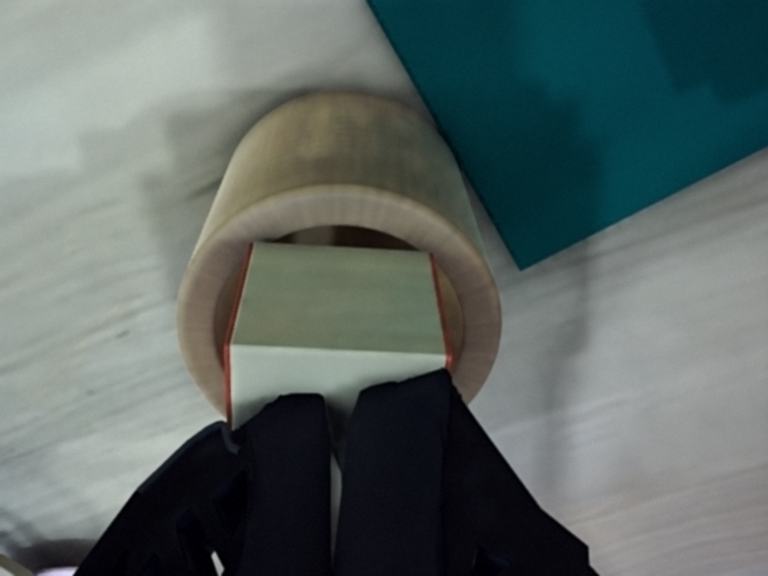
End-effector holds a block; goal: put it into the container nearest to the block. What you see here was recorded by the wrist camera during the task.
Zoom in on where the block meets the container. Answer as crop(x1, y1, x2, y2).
crop(160, 70, 590, 500)
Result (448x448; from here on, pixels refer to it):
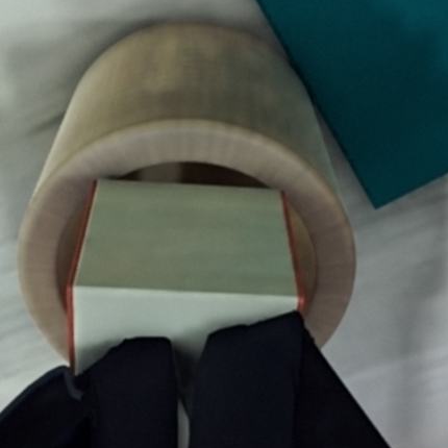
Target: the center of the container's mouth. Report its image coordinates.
[187, 280]
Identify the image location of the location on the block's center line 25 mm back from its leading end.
[182, 359]
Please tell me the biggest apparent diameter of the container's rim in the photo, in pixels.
259 px
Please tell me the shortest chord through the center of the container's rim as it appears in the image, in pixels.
215 px
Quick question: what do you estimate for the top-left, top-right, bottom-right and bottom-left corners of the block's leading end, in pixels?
[93, 177], [284, 188], [265, 330], [95, 323]
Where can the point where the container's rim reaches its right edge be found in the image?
[316, 284]
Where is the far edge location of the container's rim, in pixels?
[183, 379]
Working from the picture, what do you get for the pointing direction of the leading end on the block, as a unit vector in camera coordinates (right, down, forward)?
[-0.03, -0.53, 0.85]
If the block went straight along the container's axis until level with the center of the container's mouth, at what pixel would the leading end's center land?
[185, 256]
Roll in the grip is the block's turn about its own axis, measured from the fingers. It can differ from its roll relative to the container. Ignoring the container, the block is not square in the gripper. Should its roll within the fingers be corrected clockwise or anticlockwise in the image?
Anticlockwise
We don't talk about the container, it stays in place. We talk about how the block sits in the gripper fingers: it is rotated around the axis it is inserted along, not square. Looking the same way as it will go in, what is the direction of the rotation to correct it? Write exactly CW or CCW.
CCW
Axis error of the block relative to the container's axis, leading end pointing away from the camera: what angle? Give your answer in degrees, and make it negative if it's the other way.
-2
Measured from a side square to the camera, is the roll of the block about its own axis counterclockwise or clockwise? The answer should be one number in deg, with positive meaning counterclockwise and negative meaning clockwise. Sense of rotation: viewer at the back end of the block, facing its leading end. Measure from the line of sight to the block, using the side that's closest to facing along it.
-1
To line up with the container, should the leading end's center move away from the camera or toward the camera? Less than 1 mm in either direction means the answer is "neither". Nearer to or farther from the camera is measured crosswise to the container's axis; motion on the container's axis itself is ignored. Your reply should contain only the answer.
away
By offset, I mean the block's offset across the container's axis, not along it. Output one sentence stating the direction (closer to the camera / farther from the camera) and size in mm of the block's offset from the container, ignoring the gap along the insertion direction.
The block is 5 mm closer to the camera.
